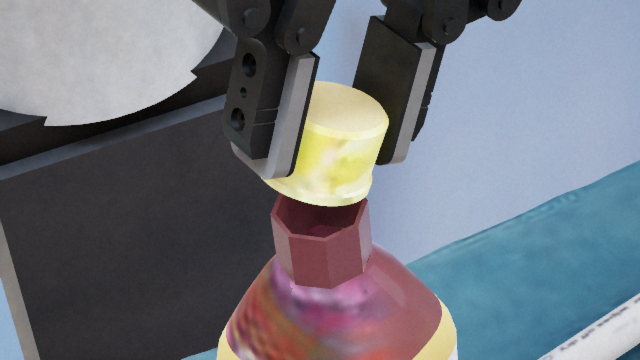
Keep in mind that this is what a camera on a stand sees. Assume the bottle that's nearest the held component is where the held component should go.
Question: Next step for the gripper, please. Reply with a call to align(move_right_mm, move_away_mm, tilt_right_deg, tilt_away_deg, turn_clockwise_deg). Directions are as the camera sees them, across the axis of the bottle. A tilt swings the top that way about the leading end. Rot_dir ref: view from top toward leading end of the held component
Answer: align(0.9, 0.1, -20, -12, 0)

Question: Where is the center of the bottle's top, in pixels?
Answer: [318, 207]

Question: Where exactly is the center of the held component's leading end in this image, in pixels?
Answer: [311, 175]

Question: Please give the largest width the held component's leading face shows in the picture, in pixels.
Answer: 118

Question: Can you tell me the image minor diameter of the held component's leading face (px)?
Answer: 57

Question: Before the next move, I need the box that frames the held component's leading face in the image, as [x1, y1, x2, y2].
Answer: [254, 144, 368, 207]

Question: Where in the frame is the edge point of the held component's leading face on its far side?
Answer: [304, 144]

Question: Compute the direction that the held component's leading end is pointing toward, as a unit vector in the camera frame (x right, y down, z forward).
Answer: [-0.26, 0.84, 0.48]

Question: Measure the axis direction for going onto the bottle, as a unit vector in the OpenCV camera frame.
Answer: [0.08, 0.73, 0.68]

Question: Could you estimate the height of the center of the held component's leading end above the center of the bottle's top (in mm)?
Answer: 12.5

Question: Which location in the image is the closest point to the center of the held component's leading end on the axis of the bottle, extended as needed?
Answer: [314, 174]

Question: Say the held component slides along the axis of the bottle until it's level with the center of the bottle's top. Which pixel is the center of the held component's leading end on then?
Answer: [315, 207]

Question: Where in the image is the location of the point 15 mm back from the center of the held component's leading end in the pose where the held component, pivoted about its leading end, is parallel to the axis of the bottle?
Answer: [307, 135]
